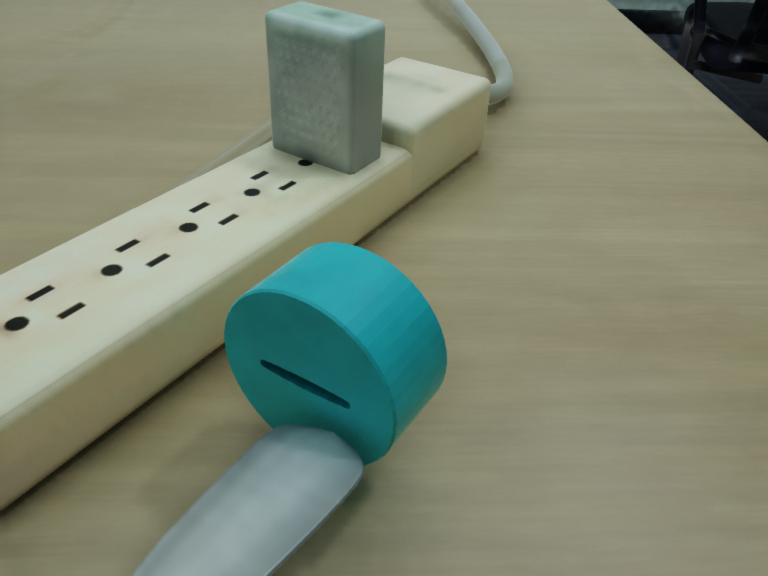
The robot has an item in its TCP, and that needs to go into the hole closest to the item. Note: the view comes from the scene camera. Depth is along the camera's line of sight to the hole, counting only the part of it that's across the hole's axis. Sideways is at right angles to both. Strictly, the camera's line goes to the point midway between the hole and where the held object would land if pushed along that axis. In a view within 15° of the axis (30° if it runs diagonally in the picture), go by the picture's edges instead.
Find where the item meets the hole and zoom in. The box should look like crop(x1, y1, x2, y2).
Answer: crop(200, 236, 540, 576)
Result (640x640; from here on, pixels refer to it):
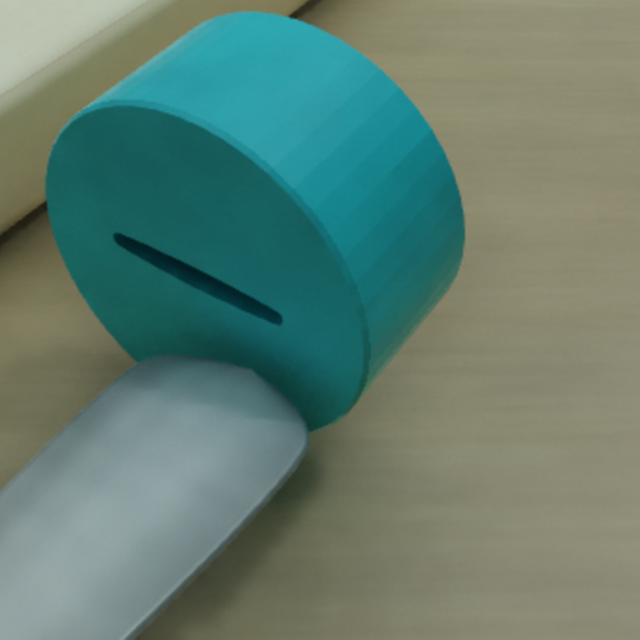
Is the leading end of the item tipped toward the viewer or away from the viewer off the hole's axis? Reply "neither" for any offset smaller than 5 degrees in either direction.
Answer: neither
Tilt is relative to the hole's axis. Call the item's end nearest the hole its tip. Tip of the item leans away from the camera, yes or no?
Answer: Yes
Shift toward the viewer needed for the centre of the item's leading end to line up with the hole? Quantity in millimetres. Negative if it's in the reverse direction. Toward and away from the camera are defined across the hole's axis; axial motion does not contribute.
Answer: 2.5
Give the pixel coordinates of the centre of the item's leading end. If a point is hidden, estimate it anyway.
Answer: (252, 375)
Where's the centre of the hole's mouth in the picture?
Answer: (195, 278)
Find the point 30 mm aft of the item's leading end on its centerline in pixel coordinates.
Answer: (69, 564)
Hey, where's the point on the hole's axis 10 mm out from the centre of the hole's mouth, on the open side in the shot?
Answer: (136, 333)
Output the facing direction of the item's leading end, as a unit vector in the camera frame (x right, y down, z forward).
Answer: [0.52, -0.43, 0.74]
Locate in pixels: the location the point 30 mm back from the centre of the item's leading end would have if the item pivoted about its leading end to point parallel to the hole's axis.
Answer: (66, 576)
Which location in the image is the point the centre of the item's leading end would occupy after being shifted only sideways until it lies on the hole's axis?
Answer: (184, 288)
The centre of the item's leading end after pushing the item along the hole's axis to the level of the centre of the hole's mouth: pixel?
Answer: (262, 364)
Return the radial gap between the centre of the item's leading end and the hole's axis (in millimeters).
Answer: 12.3 mm
